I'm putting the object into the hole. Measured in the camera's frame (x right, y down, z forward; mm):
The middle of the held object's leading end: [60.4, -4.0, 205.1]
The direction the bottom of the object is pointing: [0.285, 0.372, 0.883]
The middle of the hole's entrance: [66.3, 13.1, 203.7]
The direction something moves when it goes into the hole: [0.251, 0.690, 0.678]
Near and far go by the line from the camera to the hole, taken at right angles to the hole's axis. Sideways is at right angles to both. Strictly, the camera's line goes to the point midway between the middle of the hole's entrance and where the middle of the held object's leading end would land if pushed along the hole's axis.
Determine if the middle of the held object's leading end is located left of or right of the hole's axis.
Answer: left

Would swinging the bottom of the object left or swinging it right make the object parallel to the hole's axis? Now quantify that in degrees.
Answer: 1° right

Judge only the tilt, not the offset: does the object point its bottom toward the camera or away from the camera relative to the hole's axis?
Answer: away

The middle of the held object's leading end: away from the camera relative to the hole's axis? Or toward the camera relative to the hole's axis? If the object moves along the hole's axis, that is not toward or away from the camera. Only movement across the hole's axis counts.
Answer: away
